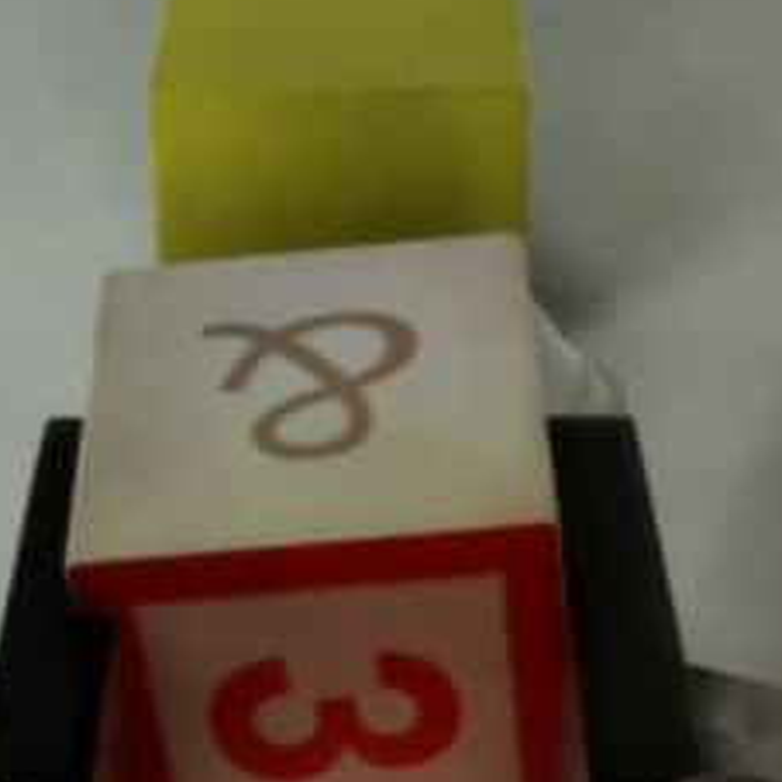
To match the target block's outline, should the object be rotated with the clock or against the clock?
with
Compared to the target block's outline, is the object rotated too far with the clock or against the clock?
against
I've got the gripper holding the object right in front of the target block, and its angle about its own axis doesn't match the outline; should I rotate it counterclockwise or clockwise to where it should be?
Rotate it 5° clockwise.
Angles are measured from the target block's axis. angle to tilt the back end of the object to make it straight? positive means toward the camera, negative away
+7°
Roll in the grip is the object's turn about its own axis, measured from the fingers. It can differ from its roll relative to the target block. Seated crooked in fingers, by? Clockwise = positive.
-6°
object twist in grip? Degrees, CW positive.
-6°
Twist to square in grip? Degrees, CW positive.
+6°
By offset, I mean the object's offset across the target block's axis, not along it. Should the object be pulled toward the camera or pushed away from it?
pulled
